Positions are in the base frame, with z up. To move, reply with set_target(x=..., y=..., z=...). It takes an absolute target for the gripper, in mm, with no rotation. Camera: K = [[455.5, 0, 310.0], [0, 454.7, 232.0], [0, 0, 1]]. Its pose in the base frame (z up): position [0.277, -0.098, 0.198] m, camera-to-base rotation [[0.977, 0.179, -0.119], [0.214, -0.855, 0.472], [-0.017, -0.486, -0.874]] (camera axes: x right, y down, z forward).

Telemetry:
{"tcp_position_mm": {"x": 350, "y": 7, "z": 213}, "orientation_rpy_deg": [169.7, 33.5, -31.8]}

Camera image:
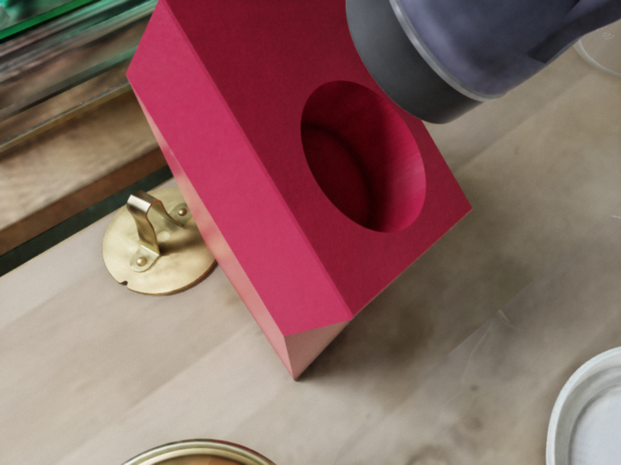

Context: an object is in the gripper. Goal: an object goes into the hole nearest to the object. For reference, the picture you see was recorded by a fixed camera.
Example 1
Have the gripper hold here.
set_target(x=350, y=7, z=213)

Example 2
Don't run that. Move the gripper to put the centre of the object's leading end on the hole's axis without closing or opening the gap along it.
set_target(x=359, y=-6, z=206)

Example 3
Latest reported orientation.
[169.7, 33.5, -31.8]
